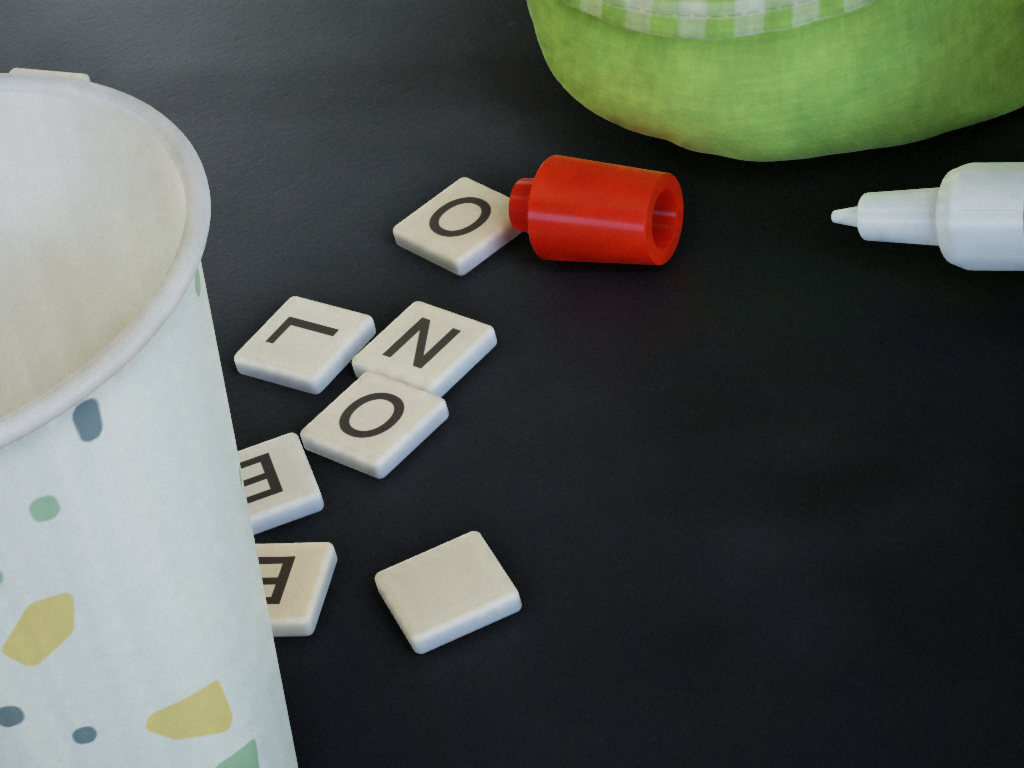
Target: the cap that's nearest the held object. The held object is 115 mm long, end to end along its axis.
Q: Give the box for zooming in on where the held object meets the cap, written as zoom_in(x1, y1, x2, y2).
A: zoom_in(514, 0, 1024, 510)
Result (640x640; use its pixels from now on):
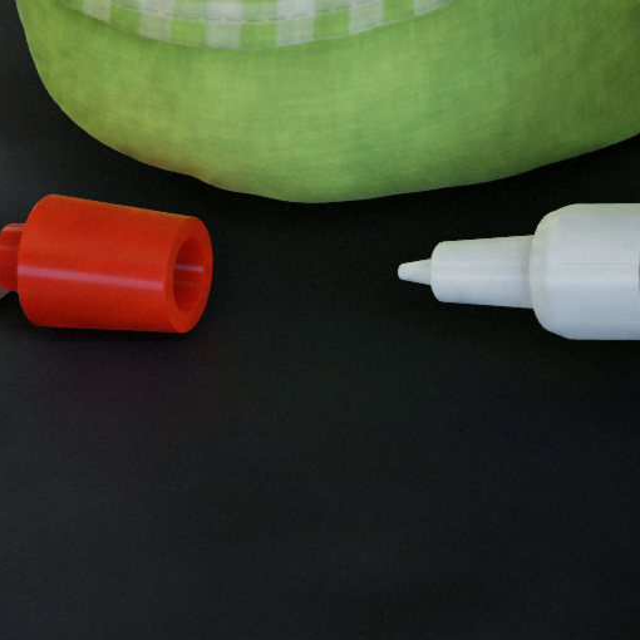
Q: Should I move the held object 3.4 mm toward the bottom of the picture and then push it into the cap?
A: No. Tilt the held object's back end 5.2° toward the bottom of the picture and 4.3° to the far side, pivoting on its leading end. Then make that move, and guide it straight in.
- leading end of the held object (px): (400, 271)
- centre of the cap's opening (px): (189, 275)
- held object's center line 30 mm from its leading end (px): (607, 271)
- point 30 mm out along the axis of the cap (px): (391, 295)
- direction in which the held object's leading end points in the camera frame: [-0.86, -0.02, 0.51]
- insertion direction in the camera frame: [-0.89, -0.11, 0.44]
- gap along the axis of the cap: 30.8 mm
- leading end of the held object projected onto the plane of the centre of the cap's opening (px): (192, 251)
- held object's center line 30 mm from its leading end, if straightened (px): (611, 292)
